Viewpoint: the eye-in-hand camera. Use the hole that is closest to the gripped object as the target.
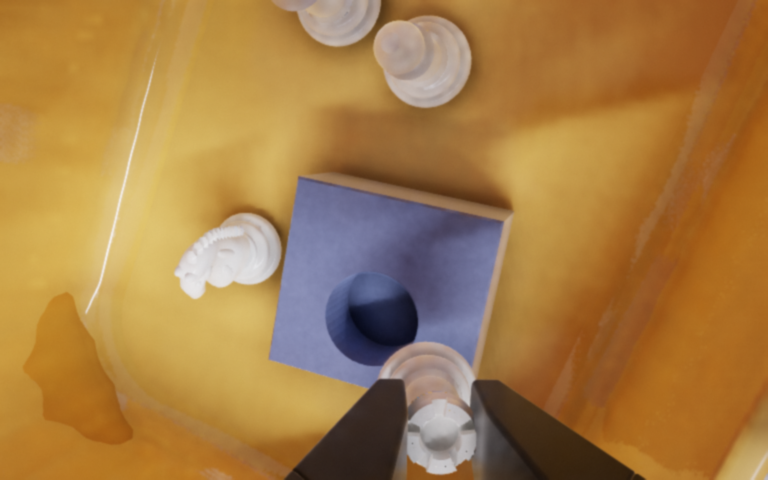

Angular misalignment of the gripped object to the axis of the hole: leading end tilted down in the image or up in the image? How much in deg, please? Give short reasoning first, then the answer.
Leading end at (425, 390)
20 mm back along its center line: (435, 421)
If it were straight, that would be at (399, 432)
The difference has a component of 12.9 px up in the image
At about 6.09 px/mm, that's 12.9 / 6.09 = 2.1 mm
Its tail end leans asin(2.1 / 20) = 6° that way, so its leading end points down in the image
So: 6 deg down

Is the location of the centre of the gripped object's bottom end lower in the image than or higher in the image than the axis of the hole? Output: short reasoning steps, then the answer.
Leading end at (425, 390), hole at (370, 319)
Gap along the axis ≈ 21.1 mm
Pushed straight in, it lands at (446, 357)
Its miss has a component of 32.2 px down in the image
Scale that way ≈ 4.5 px/mm
Offset = 32.2 / 4.5 = 7.2 mm
So: Lower

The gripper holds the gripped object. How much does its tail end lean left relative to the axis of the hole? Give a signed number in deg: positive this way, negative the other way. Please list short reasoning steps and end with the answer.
Leading end at (425, 390)
20 mm back along its center line: (435, 421)
If it were straight, that would be at (399, 432)
The difference has a component of 35.5 px right
At about 6.27 px/mm, that's 35.5 / 6.27 = 5.7 mm
Its tail end leans asin(5.7 / 20) = 17° that way, so its leading end points left
So: -17

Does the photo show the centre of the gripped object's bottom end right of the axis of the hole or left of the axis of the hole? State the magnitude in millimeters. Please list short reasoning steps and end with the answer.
Leading end at (425, 390), hole at (370, 319)
Gap along the axis ≈ 21.1 mm
Pushed straight in, it lands at (446, 357)
Its miss has a component of 76.2 px right
Scale that way ≈ 4.52 px/mm
Offset = 76.2 / 4.52 = 16.9 mm
So: 16.9 mm right
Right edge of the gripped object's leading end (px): (475, 391)
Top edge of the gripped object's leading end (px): (425, 340)
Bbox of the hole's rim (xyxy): [325, 271, 417, 366]
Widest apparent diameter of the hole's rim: 97 px
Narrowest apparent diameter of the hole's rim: 90 px
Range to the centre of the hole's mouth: 15.4 cm
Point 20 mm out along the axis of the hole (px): (340, 344)
